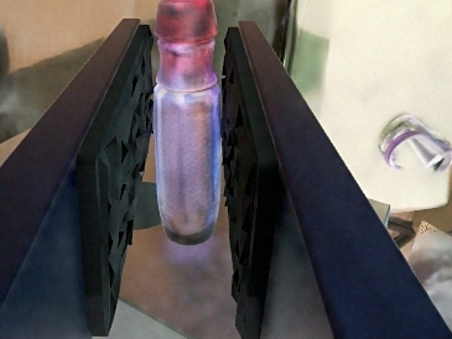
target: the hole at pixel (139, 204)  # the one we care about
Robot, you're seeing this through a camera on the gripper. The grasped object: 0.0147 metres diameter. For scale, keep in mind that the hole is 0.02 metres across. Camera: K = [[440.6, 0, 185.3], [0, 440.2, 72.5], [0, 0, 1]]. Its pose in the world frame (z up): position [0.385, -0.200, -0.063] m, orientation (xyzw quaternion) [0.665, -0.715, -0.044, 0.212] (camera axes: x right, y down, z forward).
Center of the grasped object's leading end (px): [189, 230]
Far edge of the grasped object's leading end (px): [187, 213]
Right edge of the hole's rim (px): [176, 201]
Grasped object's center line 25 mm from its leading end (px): [187, 140]
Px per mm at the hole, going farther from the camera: 2.4
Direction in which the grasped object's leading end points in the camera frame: [0.02, 0.93, 0.36]
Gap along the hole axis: 1.4 mm
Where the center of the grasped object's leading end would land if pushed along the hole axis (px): [189, 235]
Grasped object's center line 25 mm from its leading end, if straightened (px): [186, 140]
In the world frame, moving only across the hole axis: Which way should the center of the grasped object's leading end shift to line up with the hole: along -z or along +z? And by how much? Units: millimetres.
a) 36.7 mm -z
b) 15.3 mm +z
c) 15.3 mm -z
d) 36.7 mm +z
c
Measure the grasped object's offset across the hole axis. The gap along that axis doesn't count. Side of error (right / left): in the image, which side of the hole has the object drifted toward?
Right
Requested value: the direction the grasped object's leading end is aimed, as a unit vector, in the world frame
[-1.00, 0.01, 0.00]
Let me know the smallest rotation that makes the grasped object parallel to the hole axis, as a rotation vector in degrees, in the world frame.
[0, 0, 0]
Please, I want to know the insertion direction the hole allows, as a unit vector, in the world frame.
[-1.00, 0.00, 0.00]
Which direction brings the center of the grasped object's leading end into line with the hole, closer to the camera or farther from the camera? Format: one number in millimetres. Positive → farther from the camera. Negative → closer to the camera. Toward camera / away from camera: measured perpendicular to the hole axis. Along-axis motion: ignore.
13.5
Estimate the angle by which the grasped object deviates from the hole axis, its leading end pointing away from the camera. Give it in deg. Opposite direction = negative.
0.2
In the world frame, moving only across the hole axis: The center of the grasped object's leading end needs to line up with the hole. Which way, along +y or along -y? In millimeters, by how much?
10.0 mm +y
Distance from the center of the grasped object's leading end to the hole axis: 18.3 mm
